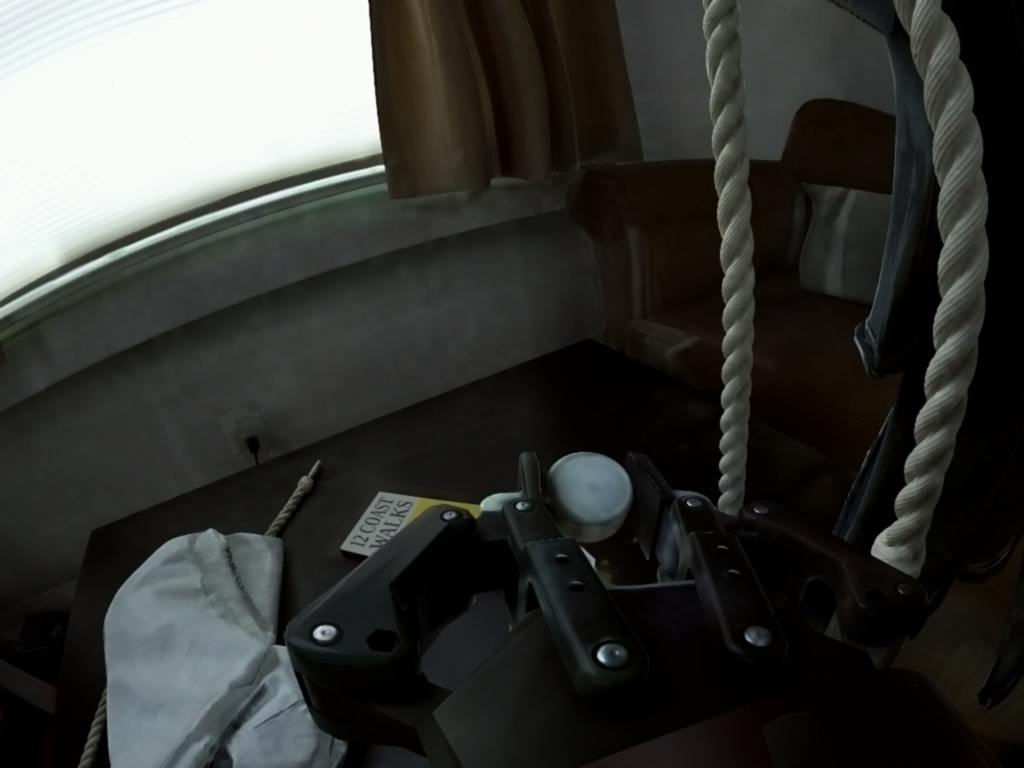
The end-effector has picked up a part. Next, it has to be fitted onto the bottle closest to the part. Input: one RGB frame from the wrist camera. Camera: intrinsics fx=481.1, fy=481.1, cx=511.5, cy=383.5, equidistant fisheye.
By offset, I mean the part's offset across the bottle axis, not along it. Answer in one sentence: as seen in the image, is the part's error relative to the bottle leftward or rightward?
Its error is rightward.

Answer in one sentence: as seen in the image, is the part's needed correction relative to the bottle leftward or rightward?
Its needed correction is leftward.

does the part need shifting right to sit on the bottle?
no

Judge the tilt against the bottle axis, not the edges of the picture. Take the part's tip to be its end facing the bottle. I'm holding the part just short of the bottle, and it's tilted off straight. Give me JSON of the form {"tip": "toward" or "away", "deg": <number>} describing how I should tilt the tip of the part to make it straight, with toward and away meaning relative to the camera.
{"tip": "toward", "deg": 15.9}

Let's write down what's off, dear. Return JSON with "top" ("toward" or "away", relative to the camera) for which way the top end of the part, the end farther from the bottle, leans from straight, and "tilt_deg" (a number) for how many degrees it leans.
{"top": "toward", "tilt_deg": 15.9}

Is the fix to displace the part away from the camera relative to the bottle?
Yes

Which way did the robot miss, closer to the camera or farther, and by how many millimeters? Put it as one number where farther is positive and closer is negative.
-1.6 mm

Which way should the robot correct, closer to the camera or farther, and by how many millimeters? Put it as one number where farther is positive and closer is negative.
+1.6 mm

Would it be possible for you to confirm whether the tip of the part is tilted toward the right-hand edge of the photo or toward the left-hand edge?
It is tilted toward the left-hand edge.
